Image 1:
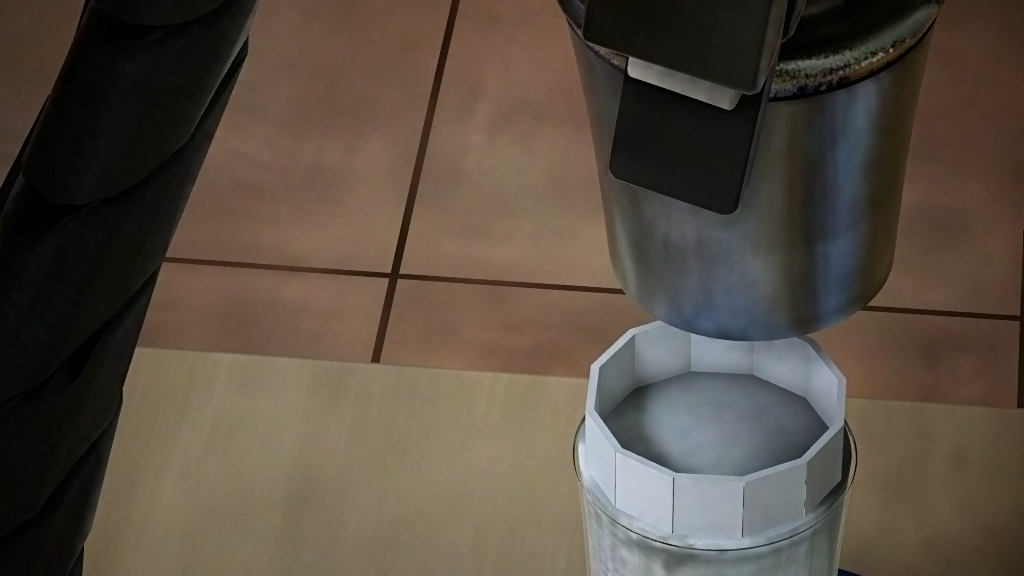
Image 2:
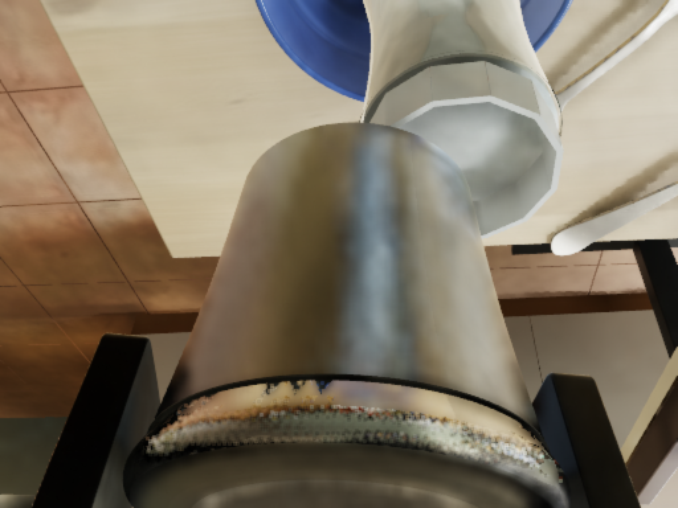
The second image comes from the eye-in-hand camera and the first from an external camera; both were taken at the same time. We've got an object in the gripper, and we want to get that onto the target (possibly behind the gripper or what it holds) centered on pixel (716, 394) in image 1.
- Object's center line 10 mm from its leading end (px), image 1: x=751, y=204
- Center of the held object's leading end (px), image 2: x=355, y=211
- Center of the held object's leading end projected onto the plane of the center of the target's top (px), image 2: x=357, y=171
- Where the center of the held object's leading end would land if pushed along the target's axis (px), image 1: x=749, y=308
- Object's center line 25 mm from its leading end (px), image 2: x=351, y=310
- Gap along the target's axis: 12.6 mm
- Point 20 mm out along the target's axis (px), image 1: x=719, y=301
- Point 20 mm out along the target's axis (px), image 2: x=469, y=244
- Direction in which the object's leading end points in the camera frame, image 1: [0.04, 0.77, 0.63]
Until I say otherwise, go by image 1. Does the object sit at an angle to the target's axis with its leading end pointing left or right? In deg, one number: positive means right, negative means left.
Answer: 2
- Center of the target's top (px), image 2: x=461, y=177
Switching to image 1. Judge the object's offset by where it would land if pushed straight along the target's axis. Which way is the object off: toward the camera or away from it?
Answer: Away from the camera, 22.7 mm.
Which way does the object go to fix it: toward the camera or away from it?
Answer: Toward the camera, 22.7 mm.
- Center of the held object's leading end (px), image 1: x=751, y=250
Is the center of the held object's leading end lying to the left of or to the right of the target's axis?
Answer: Right
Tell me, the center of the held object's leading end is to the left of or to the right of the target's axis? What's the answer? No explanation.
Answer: Right
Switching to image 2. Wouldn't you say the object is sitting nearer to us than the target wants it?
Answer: Yes
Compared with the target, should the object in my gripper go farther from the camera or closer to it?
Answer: It should go farther from the camera.
